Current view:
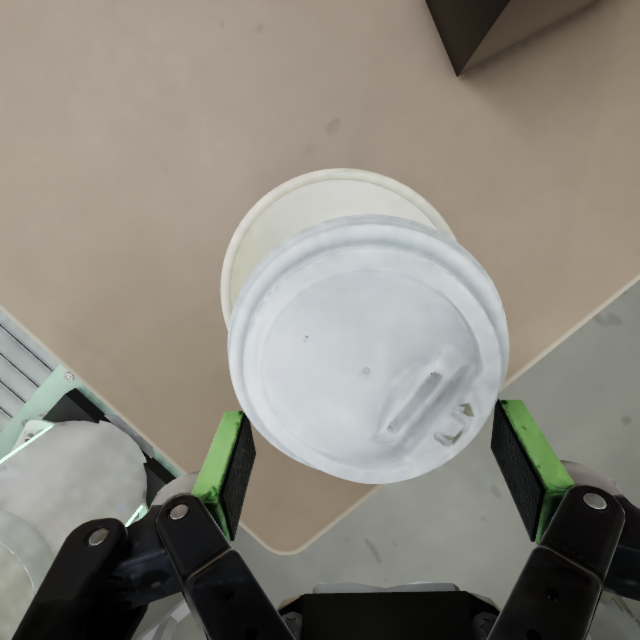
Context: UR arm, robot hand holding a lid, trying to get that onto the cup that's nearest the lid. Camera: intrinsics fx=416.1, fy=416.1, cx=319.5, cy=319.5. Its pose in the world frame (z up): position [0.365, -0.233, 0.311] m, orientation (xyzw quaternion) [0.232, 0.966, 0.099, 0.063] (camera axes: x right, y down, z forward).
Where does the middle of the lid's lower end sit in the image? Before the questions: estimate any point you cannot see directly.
(364, 355)
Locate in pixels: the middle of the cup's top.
(341, 299)
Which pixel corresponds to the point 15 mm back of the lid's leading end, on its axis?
(366, 377)
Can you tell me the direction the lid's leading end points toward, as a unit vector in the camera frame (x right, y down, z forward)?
[0.05, -0.36, 0.93]
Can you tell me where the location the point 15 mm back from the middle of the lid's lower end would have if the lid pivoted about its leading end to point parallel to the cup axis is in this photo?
(365, 371)
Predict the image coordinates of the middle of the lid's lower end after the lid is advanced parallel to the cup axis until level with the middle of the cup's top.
(363, 345)
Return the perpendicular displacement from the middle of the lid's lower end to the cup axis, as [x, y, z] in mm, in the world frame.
[-0.7, -18.8, 0.0]
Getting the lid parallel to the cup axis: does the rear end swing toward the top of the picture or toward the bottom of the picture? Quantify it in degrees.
up, 8 deg
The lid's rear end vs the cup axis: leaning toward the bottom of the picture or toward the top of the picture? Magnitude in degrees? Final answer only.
down, 8 deg
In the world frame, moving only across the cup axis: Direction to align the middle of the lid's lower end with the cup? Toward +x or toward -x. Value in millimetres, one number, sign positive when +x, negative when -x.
-0.7
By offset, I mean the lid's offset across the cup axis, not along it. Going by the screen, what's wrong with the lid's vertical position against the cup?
It's low
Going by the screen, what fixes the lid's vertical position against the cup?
Bring it higher
